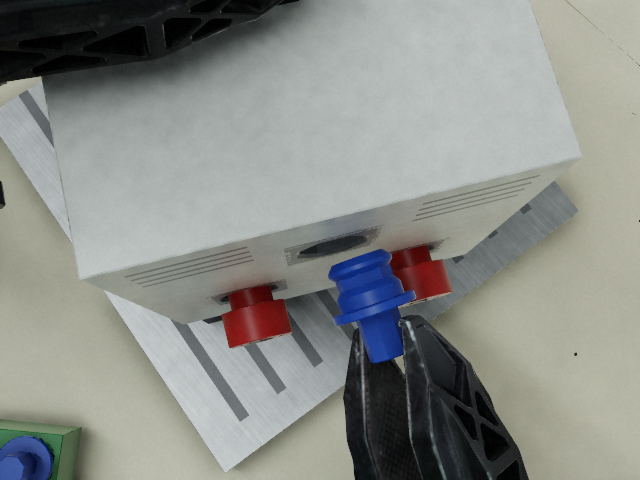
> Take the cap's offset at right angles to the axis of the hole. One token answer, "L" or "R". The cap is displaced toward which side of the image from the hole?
R

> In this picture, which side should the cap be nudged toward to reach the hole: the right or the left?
It should be nudged toward the left.

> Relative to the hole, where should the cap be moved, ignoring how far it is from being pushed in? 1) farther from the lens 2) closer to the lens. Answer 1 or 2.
1

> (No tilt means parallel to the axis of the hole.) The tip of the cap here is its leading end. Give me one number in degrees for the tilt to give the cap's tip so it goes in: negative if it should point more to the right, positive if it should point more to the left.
-5°

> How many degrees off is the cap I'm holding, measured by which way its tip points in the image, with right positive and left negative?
-5°

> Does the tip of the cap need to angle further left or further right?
Further right

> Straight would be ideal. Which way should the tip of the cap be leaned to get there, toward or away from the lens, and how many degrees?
Away from the lens, 7°

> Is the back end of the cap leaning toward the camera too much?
No

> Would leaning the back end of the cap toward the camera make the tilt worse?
No
